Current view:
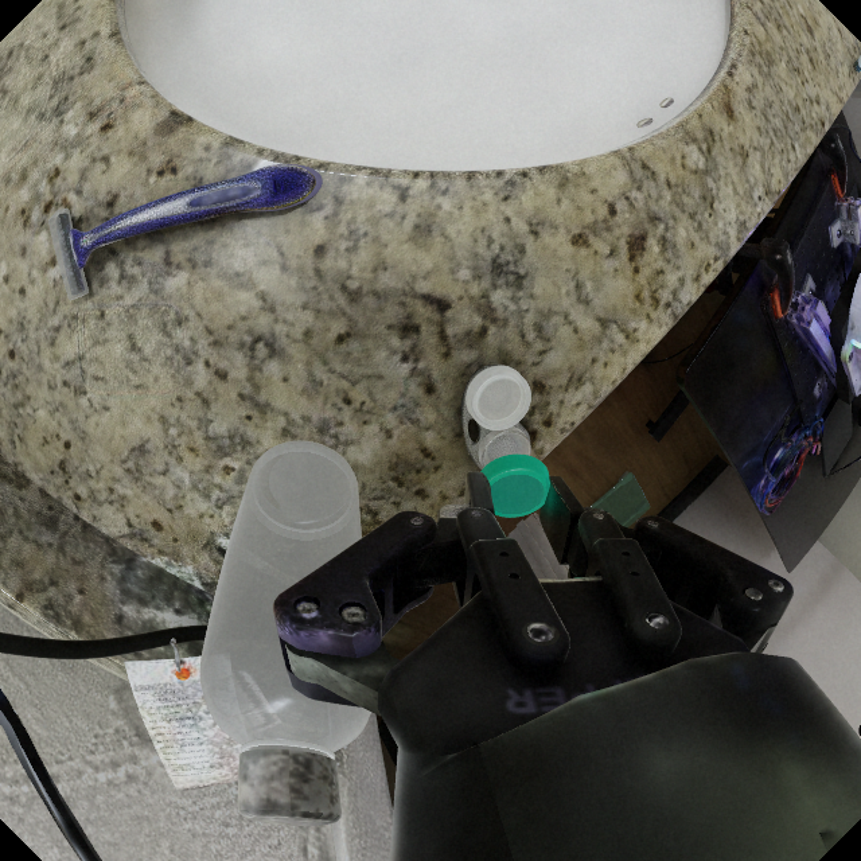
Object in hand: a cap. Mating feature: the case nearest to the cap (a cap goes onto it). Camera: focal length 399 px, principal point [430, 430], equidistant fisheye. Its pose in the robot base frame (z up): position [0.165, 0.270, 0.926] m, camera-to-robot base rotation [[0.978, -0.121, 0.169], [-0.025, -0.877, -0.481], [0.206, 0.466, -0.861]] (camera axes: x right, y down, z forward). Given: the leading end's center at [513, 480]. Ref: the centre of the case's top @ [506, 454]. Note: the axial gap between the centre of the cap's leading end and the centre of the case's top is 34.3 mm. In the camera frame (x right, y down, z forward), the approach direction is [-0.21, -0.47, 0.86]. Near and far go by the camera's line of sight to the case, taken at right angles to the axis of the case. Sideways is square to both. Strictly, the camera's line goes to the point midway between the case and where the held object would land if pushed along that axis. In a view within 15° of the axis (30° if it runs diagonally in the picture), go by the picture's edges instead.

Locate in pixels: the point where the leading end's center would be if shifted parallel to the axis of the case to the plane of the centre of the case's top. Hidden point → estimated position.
[487, 441]
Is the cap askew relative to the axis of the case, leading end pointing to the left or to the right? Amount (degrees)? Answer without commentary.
right, 17°
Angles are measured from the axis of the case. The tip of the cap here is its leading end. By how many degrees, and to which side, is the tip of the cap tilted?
17° to the right
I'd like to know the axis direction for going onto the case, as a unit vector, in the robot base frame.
[0.00, 0.00, -1.00]
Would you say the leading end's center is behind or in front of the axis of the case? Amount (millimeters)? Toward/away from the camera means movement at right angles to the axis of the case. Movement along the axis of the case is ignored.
in front, 13.9 mm
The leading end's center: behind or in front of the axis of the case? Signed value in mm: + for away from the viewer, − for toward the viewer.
-13.9
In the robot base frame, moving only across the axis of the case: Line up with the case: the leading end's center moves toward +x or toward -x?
+x
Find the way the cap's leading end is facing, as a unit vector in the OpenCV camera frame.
[0.04, -0.62, 0.79]
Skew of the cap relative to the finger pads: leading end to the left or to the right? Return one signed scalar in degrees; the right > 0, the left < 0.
0
